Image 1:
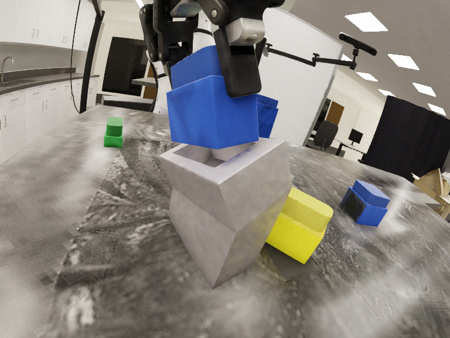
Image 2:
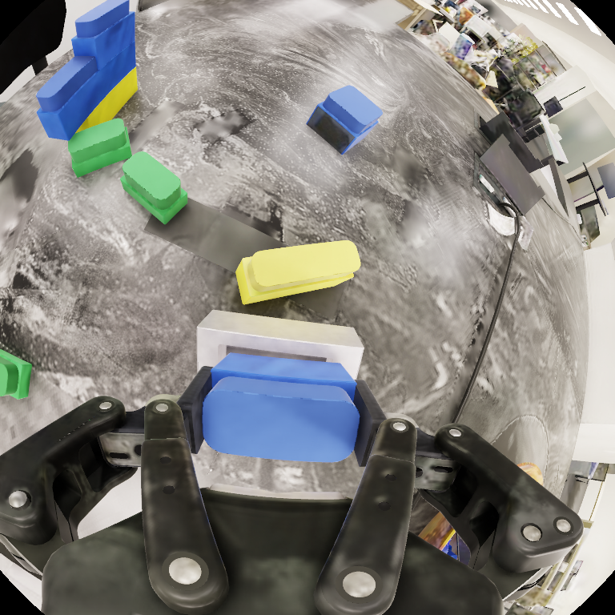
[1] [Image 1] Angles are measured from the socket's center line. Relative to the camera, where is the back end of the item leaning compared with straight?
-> Away from the camera

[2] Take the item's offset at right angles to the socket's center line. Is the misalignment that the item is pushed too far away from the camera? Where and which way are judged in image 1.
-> No

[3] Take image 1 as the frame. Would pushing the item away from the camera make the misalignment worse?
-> No

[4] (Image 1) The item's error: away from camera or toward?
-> Toward the camera.

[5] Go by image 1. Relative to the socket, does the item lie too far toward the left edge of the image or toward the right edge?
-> It lies too far toward the right edge.

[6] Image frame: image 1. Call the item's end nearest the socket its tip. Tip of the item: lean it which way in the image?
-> Right

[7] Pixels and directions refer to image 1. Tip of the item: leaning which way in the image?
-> Left

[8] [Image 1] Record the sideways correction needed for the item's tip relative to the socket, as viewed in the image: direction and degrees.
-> Right, 14°
